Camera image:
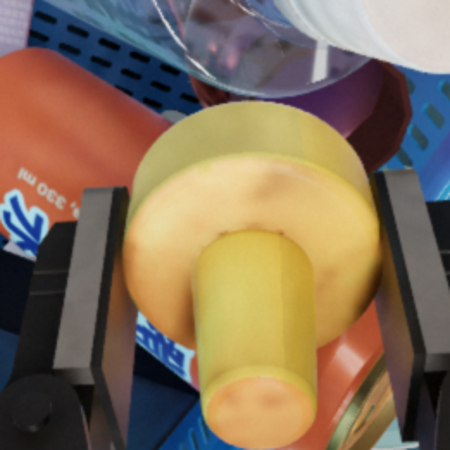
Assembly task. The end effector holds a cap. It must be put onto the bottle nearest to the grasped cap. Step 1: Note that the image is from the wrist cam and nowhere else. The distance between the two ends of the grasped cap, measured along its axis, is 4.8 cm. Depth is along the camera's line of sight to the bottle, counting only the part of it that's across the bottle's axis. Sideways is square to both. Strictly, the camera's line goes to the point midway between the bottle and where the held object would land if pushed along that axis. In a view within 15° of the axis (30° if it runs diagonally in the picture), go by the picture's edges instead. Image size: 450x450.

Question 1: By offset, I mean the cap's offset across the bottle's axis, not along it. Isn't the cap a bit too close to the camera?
Yes
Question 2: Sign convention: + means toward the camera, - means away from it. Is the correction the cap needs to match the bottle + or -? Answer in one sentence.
The correction is -.
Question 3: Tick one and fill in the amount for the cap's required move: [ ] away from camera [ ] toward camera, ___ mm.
Away from camera, 7.8 mm
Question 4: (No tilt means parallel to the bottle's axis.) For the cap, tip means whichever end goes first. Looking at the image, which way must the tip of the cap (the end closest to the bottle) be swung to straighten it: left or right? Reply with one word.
left
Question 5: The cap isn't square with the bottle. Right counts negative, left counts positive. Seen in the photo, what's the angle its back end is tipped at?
6°
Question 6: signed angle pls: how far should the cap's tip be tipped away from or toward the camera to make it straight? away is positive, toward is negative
-3°
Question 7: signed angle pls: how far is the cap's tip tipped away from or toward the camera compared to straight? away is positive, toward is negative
+3°
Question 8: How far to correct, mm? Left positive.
-18.7 mm
